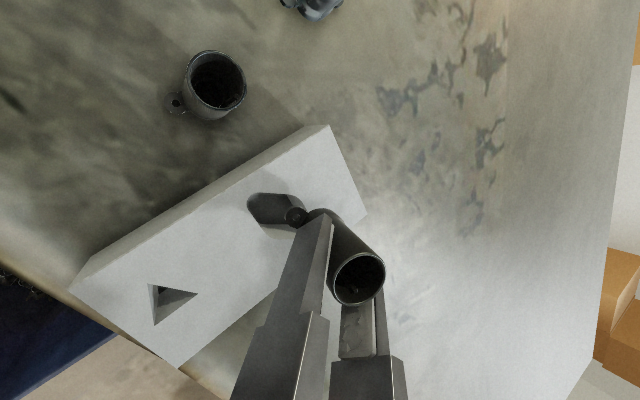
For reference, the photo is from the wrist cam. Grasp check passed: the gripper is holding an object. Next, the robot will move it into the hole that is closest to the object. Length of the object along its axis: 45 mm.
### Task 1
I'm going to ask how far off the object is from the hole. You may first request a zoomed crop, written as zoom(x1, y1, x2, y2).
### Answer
zoom(210, 130, 480, 400)
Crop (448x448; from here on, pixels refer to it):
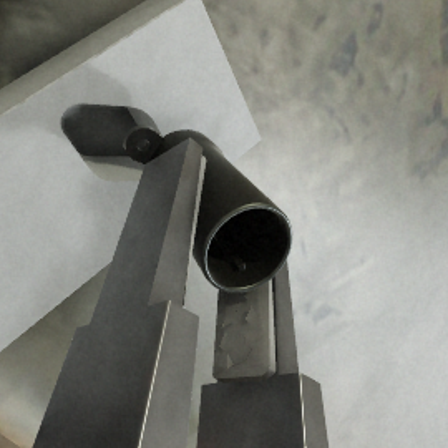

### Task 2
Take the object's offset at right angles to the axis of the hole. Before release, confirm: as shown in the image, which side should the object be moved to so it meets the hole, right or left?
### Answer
Left

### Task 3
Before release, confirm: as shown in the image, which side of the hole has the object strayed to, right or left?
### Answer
Right

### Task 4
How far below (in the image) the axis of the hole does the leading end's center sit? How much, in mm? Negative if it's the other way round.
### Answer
3.5

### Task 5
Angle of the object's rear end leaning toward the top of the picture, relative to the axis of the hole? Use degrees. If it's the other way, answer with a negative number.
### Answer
-1.9

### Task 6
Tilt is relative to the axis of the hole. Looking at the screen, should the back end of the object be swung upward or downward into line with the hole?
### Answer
upward

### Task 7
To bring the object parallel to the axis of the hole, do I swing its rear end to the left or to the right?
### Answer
right

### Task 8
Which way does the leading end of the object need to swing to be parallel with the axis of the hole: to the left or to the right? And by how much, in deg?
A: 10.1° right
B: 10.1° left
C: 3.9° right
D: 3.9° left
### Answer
B

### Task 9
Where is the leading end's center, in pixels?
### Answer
(181, 166)

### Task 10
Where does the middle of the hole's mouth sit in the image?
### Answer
(122, 144)

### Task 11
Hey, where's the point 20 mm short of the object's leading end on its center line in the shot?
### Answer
(205, 195)

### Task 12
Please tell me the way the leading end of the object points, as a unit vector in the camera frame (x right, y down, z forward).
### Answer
[-0.31, -0.28, 0.91]

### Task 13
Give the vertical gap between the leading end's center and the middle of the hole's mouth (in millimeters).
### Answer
18.2

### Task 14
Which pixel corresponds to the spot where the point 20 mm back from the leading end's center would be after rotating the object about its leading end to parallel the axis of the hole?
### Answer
(217, 191)

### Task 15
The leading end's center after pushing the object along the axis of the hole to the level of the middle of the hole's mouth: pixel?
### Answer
(156, 148)
